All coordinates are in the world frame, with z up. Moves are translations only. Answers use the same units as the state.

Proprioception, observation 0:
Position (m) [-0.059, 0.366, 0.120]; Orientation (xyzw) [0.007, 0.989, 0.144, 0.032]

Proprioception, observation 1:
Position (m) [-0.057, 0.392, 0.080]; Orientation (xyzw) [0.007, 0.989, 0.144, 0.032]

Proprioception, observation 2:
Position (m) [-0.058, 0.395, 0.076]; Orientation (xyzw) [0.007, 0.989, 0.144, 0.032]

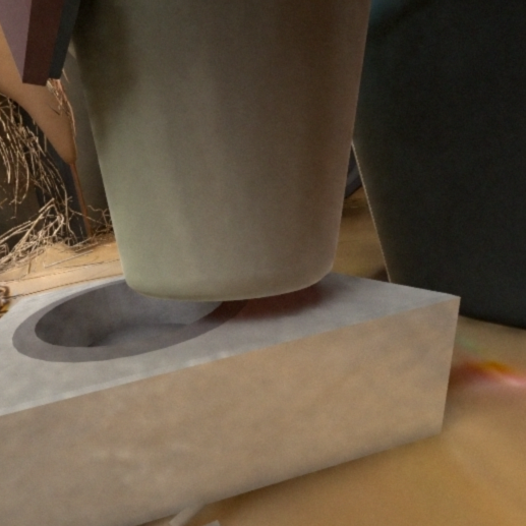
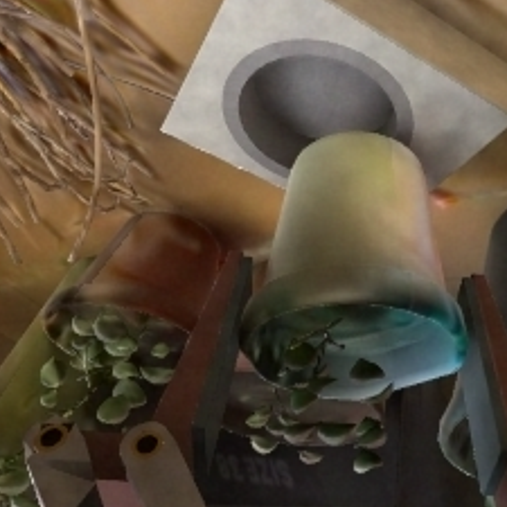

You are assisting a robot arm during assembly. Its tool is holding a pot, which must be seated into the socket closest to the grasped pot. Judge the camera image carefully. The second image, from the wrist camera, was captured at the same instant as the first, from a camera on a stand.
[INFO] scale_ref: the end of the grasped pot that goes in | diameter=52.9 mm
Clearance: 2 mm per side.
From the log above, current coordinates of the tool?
[-0.058, 0.395, 0.076]

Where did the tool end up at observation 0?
[-0.059, 0.366, 0.120]

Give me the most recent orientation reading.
[0.007, 0.989, 0.144, 0.032]

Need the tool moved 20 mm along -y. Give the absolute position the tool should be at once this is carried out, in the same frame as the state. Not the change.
[-0.058, 0.375, 0.076]
